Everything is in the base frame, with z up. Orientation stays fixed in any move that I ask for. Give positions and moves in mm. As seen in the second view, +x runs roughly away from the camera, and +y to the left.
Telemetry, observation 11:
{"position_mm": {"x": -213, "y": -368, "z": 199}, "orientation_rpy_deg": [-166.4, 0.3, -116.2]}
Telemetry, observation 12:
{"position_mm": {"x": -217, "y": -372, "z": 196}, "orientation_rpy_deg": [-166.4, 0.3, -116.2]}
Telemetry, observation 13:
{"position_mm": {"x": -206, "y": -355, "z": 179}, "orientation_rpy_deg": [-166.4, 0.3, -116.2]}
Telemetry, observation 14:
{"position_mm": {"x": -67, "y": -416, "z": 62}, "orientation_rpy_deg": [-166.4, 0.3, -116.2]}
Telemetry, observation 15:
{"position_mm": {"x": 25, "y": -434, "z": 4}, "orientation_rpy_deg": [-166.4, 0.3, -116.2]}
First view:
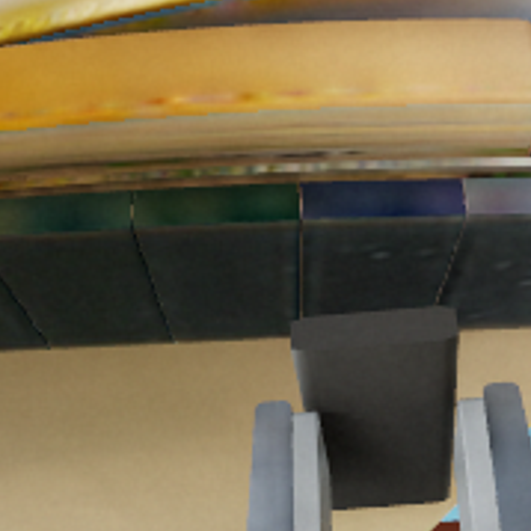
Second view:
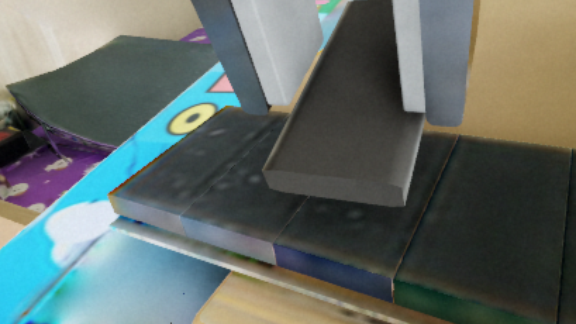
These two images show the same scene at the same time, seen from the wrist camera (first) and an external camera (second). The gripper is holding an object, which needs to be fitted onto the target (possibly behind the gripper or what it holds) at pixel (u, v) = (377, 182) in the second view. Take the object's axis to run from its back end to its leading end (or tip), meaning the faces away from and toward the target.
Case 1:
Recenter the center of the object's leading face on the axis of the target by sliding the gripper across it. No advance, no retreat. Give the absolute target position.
{"x": 25, "y": -434, "z": 4}
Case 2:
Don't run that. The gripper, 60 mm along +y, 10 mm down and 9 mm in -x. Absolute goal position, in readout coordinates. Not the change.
{"x": 16, "y": -374, "z": -6}
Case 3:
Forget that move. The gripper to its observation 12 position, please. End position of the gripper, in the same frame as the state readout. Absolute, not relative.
{"x": -217, "y": -372, "z": 196}
